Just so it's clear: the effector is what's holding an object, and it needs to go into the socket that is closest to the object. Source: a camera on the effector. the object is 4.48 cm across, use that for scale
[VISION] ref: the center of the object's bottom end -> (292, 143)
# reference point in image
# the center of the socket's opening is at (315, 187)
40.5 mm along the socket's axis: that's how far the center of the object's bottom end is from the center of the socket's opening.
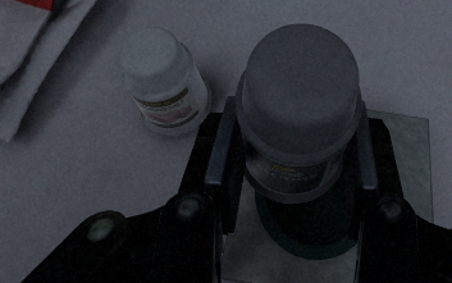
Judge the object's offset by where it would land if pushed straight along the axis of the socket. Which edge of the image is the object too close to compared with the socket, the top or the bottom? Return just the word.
top
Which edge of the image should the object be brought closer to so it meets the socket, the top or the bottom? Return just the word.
bottom
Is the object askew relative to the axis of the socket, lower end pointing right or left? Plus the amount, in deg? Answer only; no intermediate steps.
0 degrees
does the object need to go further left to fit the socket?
no
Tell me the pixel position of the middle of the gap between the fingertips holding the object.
(294, 118)
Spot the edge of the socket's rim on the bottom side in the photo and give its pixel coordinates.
(317, 246)
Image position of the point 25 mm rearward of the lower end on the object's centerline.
(295, 123)
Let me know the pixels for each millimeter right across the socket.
2.1
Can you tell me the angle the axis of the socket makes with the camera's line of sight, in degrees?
12
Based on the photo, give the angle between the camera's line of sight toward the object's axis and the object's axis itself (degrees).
16
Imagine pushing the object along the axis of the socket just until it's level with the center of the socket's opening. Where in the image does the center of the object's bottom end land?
(289, 168)
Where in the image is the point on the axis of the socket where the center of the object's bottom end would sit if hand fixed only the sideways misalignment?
(325, 166)
